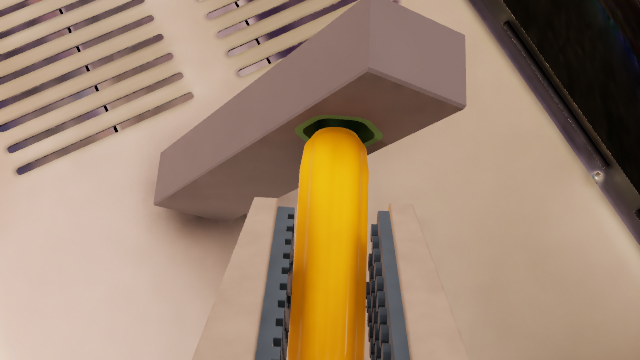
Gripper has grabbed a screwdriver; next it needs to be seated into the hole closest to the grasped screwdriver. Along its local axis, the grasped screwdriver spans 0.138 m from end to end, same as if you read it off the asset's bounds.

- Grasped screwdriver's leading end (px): [336, 135]
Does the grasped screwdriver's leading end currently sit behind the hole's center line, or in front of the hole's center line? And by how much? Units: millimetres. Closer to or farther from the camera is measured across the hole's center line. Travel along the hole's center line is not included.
Behind, 0.2 mm
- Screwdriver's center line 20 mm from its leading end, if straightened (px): [331, 230]
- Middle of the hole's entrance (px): [338, 133]
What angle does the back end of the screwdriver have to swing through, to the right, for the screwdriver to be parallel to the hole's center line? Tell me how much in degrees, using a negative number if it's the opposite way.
-0.1
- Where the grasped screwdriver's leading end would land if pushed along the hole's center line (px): [336, 133]
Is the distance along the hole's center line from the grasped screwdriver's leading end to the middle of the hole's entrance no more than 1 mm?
Yes
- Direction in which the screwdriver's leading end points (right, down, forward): [0.05, -0.91, 0.42]
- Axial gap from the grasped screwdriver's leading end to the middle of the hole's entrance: 0.4 mm
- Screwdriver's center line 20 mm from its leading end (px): [331, 228]
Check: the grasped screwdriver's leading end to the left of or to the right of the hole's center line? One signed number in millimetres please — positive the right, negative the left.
-0.5
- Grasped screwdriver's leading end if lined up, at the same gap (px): [338, 135]
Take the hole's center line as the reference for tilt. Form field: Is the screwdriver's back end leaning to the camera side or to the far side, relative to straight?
The back end leans 4.3° to the camera side.
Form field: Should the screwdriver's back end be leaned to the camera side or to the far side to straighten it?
The back end should be leaned 4.3° to the far side.
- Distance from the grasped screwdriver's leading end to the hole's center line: 0.6 mm
